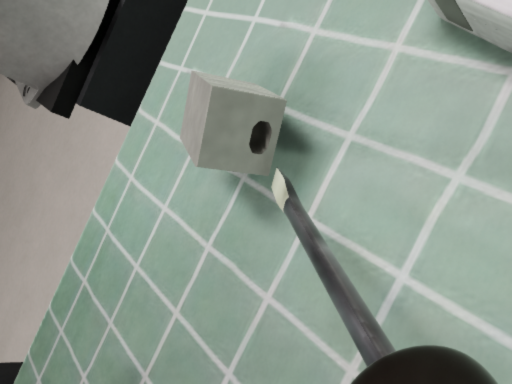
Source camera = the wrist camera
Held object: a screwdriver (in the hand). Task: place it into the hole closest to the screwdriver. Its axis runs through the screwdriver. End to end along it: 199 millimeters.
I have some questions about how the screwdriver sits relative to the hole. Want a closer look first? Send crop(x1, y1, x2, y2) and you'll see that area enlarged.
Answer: crop(210, 80, 330, 200)
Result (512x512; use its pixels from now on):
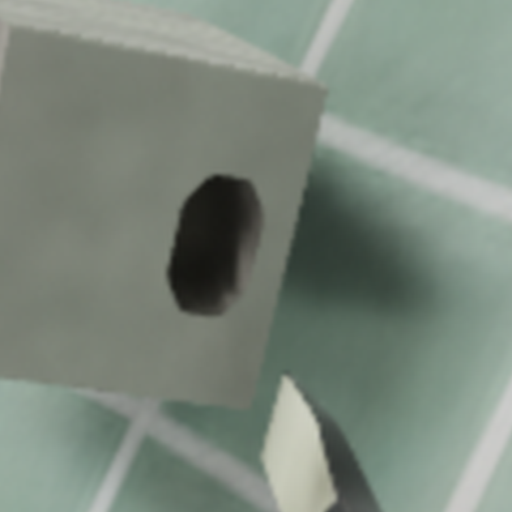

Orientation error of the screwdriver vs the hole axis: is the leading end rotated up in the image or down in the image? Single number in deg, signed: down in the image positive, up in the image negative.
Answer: 1

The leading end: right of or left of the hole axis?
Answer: left

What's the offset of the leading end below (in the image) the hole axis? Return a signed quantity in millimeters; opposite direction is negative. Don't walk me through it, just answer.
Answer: 9

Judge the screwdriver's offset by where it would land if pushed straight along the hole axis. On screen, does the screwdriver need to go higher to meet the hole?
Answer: Yes

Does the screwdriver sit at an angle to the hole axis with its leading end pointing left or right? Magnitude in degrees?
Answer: right, 8 degrees

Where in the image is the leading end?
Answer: (277, 416)

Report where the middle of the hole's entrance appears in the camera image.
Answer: (215, 246)

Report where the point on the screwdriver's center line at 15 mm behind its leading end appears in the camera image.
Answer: (316, 482)

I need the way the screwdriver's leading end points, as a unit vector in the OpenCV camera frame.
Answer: [-0.16, -0.36, 0.92]

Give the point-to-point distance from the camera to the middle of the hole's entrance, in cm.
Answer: 17.6 cm

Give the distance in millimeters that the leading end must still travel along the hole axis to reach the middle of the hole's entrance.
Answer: 21 mm

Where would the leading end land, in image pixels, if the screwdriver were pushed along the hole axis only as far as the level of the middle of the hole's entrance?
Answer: (204, 342)

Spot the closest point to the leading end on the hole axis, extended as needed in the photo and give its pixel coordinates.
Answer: (291, 311)

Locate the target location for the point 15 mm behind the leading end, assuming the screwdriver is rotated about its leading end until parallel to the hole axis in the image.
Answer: (341, 482)
